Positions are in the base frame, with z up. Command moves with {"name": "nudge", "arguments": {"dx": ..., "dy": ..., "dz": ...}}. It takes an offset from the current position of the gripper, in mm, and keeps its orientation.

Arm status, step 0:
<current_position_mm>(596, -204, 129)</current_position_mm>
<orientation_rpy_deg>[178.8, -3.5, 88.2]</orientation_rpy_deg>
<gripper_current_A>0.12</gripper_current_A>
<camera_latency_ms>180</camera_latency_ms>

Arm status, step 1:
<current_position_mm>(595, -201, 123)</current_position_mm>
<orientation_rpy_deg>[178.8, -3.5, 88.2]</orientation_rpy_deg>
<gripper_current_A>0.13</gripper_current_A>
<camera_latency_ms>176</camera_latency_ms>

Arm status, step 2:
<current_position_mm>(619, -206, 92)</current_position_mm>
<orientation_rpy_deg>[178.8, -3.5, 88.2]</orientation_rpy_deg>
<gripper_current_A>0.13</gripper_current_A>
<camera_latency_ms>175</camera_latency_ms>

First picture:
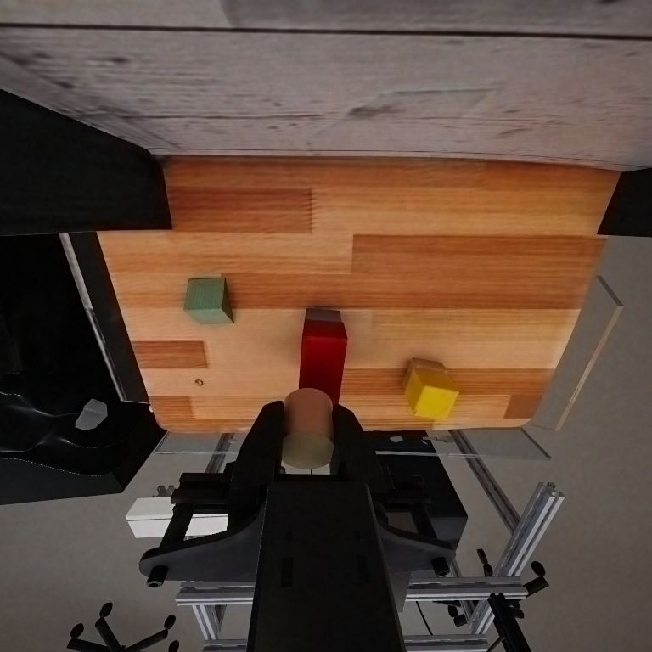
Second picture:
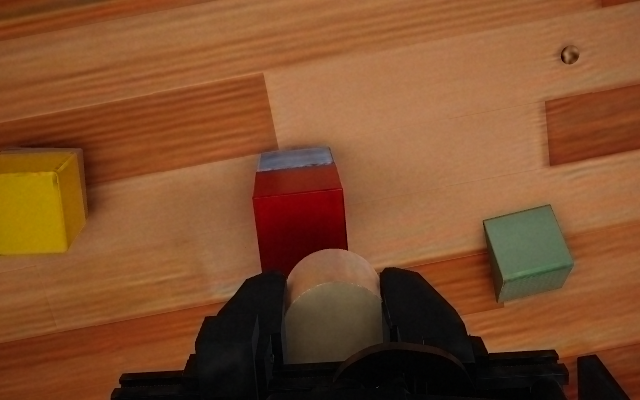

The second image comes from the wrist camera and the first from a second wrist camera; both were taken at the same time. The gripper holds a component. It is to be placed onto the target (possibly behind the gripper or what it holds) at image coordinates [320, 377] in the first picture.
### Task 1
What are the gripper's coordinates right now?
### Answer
(619, -206, 92)
